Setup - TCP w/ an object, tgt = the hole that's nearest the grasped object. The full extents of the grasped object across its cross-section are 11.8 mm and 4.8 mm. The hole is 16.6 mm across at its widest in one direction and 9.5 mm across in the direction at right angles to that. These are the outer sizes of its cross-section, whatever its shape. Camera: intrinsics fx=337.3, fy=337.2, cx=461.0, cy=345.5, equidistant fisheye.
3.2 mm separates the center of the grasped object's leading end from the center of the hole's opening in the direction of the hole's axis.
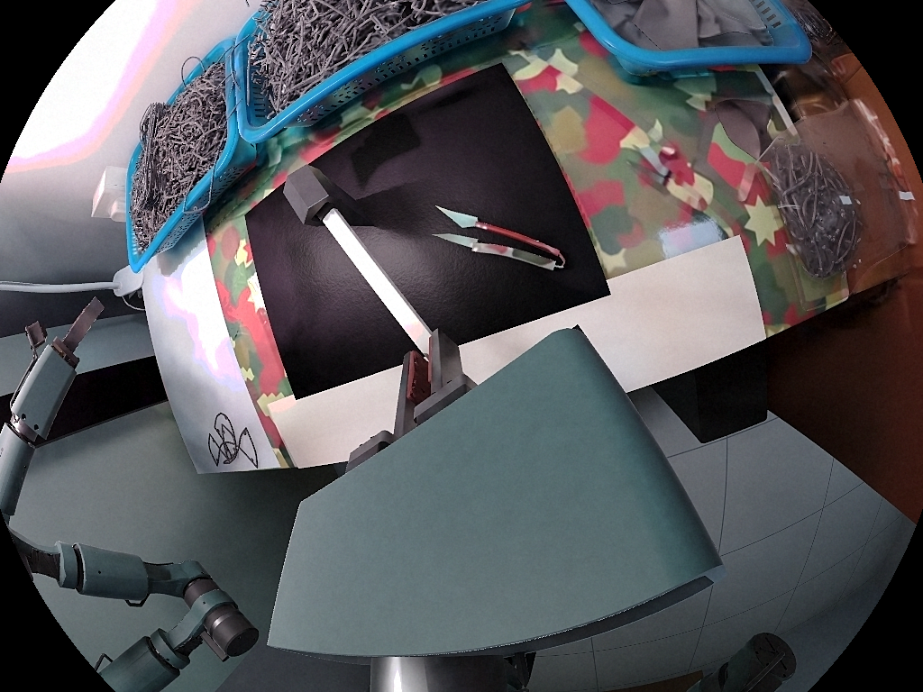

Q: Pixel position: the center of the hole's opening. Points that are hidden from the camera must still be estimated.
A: (322, 212)

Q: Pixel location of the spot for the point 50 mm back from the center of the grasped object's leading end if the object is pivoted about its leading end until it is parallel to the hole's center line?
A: (369, 271)

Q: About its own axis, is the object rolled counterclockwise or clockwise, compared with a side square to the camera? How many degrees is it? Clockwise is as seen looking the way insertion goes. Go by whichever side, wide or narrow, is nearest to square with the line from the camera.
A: counterclockwise, 25.1 deg

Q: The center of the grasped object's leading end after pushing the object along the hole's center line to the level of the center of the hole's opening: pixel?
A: (326, 210)

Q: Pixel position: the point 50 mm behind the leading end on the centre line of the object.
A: (372, 271)

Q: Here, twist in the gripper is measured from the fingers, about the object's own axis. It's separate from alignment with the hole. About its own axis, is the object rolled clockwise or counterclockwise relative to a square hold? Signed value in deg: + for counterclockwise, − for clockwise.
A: 2.3

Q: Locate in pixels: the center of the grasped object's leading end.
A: (329, 214)

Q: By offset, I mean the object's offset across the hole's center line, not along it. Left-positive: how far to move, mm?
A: 2.6 mm

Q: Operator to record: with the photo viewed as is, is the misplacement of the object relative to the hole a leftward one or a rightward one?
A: Rightward

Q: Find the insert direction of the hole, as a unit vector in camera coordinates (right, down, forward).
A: [-0.60, -0.80, 0.01]

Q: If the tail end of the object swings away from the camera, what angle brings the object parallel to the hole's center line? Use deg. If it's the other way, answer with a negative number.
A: -2.7

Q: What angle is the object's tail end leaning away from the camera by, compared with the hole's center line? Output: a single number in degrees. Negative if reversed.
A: 2.7

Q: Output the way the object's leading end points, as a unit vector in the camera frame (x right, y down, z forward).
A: [-0.62, -0.79, -0.04]

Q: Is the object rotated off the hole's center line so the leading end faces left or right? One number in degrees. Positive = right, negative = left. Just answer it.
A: -1.4

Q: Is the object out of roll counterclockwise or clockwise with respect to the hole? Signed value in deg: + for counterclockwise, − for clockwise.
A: 3.0
